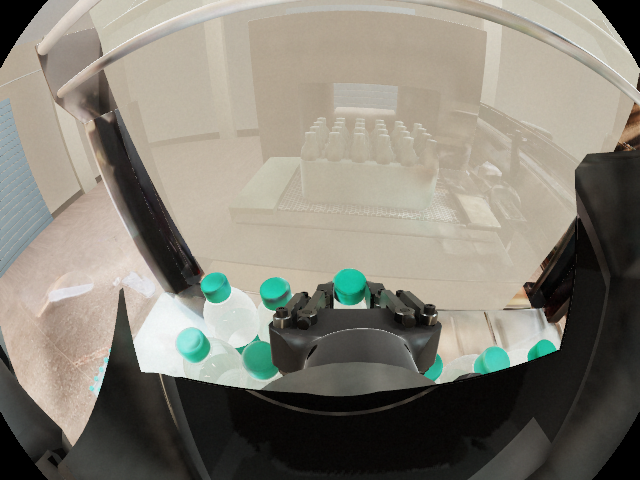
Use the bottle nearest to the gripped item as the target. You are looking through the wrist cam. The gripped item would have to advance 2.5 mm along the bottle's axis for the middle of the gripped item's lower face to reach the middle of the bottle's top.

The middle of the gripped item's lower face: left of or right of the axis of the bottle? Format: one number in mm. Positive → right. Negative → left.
0
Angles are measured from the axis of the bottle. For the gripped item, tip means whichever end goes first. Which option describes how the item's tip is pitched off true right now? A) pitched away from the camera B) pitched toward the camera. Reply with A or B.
A
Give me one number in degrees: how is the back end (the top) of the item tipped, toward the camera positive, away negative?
+5.4°
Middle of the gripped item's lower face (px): (349, 291)
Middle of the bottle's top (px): (349, 295)
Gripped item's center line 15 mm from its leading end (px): (349, 282)
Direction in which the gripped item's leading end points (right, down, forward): [0.06, 0.71, 0.70]
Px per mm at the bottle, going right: 1.1
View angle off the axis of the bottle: 37.8°
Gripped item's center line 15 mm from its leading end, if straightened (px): (350, 281)
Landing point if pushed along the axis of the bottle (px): (349, 293)
